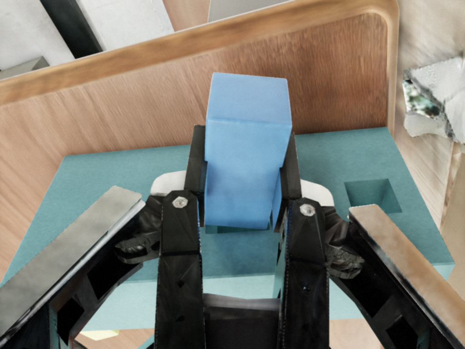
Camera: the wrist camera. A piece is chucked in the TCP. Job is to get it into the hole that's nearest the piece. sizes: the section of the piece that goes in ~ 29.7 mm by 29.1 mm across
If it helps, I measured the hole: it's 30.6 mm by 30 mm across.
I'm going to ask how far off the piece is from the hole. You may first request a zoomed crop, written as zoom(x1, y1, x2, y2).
zoom(90, 50, 340, 300)
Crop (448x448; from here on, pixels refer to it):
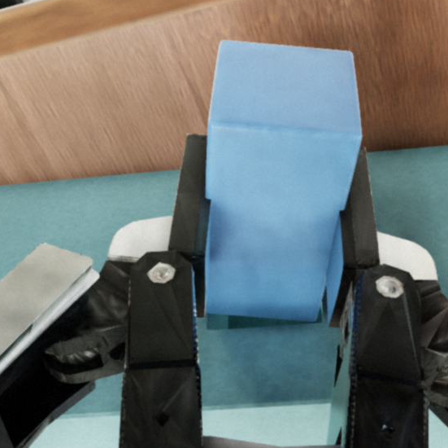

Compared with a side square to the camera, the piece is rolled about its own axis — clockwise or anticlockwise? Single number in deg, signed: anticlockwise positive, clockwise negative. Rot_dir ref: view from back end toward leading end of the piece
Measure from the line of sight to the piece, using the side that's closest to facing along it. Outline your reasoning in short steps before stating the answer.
Across its leading end, its midline runs from (206, 268) to (315, 277)
Square to the camera, that would run from (207, 266) to (315, 280)
So it's rolled about 3° anticlockwise
Final answer: 3

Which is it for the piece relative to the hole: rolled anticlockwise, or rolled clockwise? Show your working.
Across its leading end, its midline runs from (206, 268) to (315, 277)
Matched to the hole, that would run from (206, 270) to (315, 275)
So it's rolled about 3° clockwise
Final answer: Clockwise

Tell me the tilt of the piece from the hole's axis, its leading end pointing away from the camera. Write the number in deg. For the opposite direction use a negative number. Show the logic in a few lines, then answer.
If it were straight, the piece would be seen about 42° from end-on
It's seen about 39° from end-on
Its back end leans 42 - 39 = 3° nearer to the camera, so its leading end points further from the camera
Final answer: 3

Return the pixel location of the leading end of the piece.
(261, 273)

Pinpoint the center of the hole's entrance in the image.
(264, 280)

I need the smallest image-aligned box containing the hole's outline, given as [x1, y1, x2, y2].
[205, 235, 323, 330]

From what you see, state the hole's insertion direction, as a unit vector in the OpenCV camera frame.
[0.12, 0.71, 0.69]

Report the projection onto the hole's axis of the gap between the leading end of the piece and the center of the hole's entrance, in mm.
3.1 mm

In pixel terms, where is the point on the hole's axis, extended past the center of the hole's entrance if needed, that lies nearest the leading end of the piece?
(262, 272)
